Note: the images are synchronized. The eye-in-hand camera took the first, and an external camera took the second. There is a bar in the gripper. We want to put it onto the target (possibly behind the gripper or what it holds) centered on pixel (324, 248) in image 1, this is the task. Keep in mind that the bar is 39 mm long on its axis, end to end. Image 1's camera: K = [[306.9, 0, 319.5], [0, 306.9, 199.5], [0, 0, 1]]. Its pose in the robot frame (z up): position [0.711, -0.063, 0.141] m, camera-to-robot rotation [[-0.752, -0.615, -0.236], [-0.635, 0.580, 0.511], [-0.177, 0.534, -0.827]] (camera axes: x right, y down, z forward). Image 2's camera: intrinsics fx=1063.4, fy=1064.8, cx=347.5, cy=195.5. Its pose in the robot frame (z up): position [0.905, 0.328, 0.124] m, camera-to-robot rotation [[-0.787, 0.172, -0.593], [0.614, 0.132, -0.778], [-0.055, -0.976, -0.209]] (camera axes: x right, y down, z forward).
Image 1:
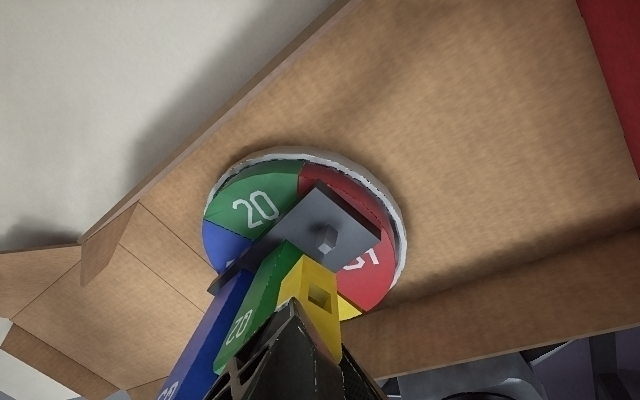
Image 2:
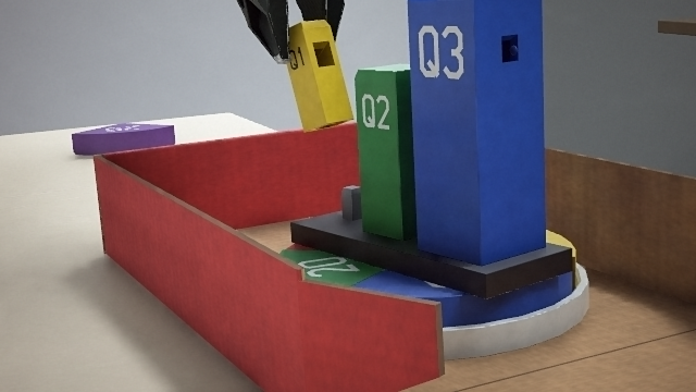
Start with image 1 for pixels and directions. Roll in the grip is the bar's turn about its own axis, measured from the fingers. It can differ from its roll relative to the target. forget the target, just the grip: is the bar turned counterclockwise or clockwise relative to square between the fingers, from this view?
counterclockwise

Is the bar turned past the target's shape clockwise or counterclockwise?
counterclockwise

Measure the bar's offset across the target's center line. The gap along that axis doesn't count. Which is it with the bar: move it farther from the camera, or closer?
Move it farther from the camera, 6.6 mm.

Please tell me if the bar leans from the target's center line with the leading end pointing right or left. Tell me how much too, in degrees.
Left, 7 degrees

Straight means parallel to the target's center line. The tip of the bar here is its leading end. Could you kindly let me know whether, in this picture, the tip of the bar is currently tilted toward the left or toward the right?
The tip is tilted toward the left.

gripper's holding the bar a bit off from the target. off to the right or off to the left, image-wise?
to the left

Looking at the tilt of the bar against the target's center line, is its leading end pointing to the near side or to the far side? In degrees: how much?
Far side, 15 degrees

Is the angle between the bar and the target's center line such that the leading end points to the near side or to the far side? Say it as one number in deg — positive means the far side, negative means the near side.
+15
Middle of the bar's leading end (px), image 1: [308, 277]
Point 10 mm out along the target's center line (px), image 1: [320, 265]
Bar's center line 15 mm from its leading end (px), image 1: [306, 305]
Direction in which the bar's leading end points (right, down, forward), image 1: [0.00, -0.33, 0.94]
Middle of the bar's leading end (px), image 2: [329, 125]
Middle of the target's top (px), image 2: [352, 187]
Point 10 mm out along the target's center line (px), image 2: [350, 161]
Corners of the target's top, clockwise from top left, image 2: [341, 187], [353, 184], [362, 186], [350, 189]
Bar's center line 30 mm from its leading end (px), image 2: [309, 48]
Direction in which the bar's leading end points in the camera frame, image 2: [0.25, 0.97, -0.01]
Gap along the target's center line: 23.8 mm
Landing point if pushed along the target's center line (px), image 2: [332, 188]
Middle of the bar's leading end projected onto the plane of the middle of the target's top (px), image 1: [320, 235]
